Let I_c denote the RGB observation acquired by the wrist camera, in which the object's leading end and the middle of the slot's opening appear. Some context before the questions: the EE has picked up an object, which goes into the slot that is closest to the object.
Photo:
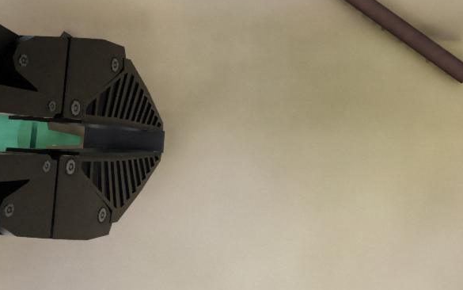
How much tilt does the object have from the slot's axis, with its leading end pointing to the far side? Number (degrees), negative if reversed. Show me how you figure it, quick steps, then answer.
If it were straight, the object would be seen about 65° from end-on
It's seen about 59° from end-on
Its back end leans 65 - 59 = 6° to the near side, so its leading end points to the far side
=> 6
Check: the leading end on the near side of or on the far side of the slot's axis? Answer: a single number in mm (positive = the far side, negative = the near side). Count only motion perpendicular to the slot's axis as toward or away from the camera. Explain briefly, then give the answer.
Leading end at (84, 137), slot at (33, 136)
Gap along the axis ≈ 23.7 mm
Pushed straight in, it lands at (33, 134)
Its miss has a component of 0.6 px to the near side
Scale that way ≈ 1.27 px/mm
Offset = 0.6 / 1.27 = 0.5 mm
=> -0.5
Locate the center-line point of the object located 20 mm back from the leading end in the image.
(125, 139)
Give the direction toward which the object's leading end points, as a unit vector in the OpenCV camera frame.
[-0.99, -0.05, 0.11]
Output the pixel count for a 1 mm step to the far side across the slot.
1.3
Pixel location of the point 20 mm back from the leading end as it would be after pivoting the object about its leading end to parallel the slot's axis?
(127, 139)
